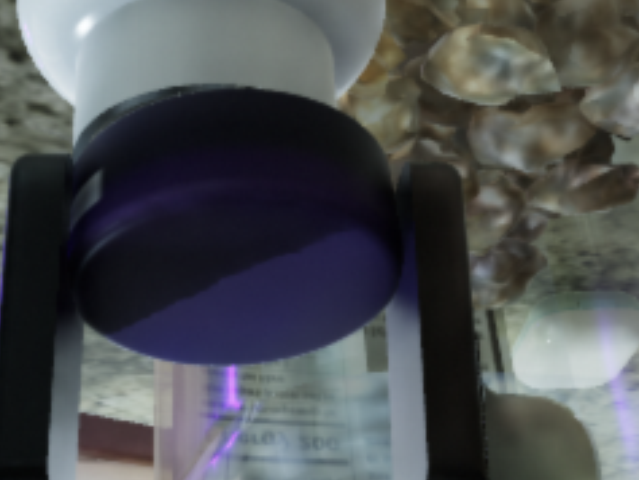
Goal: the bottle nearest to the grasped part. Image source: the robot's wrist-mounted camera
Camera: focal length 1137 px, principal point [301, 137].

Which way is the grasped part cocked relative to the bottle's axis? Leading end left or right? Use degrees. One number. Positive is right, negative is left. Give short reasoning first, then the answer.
Leading end at [231, 190]
10 mm back along its center line: [235, 257]
If it were straight, that would be at [234, 261]
The difference has a component of 1.0 px right
At about 8.34 px/mm, that's 1.0 / 8.34 = 0.1 mm
Its back end leans asin(0.1 / 10) = 1° that way, so its leading end points left
=> -1
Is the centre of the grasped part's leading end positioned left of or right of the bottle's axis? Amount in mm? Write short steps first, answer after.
Leading end at [231, 190], bottle at [208, 162]
Gap along the axis ≈ 4.2 mm
Pushed straight on, it lands at [230, 161]
Its miss has a component of 22.1 px right
Scale that way ≈ 7.88 px/mm
Offset = 22.1 / 7.88 = 2.8 mm
=> right, 2.8 mm
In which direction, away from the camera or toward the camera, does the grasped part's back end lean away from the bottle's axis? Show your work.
If it were straight, the grasped part would be seen about 59° from end-on
It's seen about 54° from end-on
Its back end leans 59 - 54 = 5° toward the camera, so its leading end points away from the camera
=> toward
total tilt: 5 deg
